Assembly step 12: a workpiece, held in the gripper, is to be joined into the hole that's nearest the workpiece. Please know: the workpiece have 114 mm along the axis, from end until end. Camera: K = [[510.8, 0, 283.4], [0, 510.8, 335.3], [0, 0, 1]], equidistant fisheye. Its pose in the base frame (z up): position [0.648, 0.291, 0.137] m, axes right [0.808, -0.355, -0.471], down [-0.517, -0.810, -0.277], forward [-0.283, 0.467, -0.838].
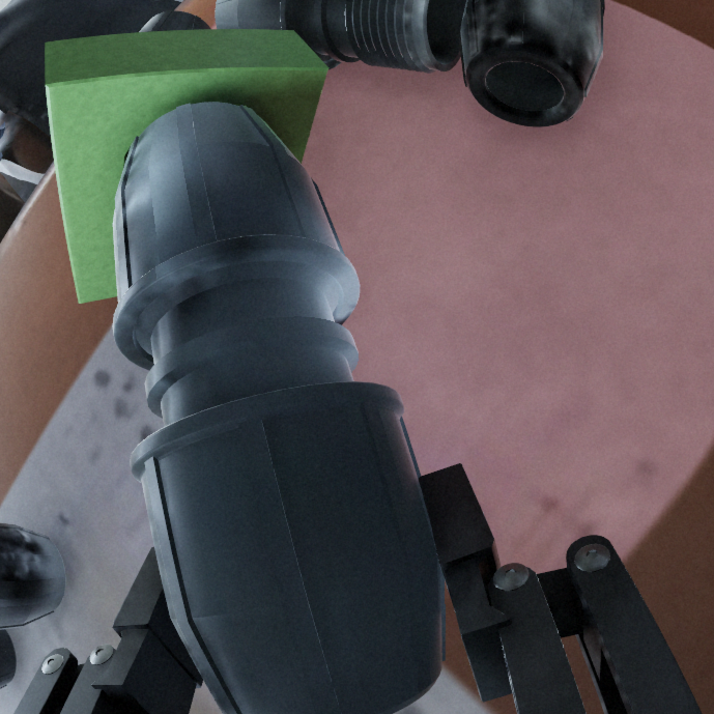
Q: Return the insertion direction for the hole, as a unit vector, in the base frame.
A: [0.00, 1.00, 0.00]
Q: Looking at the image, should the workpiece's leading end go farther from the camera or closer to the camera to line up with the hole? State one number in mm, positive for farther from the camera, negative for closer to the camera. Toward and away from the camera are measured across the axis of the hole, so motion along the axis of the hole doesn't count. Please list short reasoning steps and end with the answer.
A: Leading end at (202, 156), hole at (201, 170)
Gap along the axis ≈ 6.2 mm
Pushed straight in, it lands at (195, 141)
Its miss has a component of 29.0 px closer to the camera
Scale that way ≈ 2.99 px/mm
Offset = 29.0 / 2.99 = 9.7 mm
So: +9.7
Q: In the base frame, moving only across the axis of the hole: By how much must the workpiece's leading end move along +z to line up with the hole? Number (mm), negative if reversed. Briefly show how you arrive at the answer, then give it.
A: Move right ≈ -1.5 mm, along [0.94, 0.00, -0.34]
Move farther from the camera ≈ 9.7 mm, along [-0.34, 0.00, -0.94]
z: -1.5 × -0.34 + 9.7 × -0.94 = -8.6 mm
So: -8.6
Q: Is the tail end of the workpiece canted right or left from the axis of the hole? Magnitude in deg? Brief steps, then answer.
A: Leading end at (202, 156)
50 mm back along its center line: (244, 344)
If it were straight, that would be at (275, 326)
The difference has a component of 35.6 px left
At about 5.56 px/mm, that's 35.6 / 5.56 = 6.4 mm
Its tail end leans asin(6.4 / 50) = 7° that way, so its leading end points right
So: Left, 7°
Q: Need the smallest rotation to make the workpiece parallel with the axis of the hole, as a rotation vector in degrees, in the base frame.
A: [0, 0, 8]
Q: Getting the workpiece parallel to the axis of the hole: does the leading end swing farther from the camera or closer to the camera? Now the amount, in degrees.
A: Farther, 3°
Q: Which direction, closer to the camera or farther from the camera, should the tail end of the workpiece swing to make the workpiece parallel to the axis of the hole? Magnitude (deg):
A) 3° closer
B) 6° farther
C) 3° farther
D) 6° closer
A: A
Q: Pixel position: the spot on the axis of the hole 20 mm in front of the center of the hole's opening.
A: (223, 223)
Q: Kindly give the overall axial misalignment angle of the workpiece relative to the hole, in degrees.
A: 8°
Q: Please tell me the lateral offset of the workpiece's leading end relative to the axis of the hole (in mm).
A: 9.8 mm
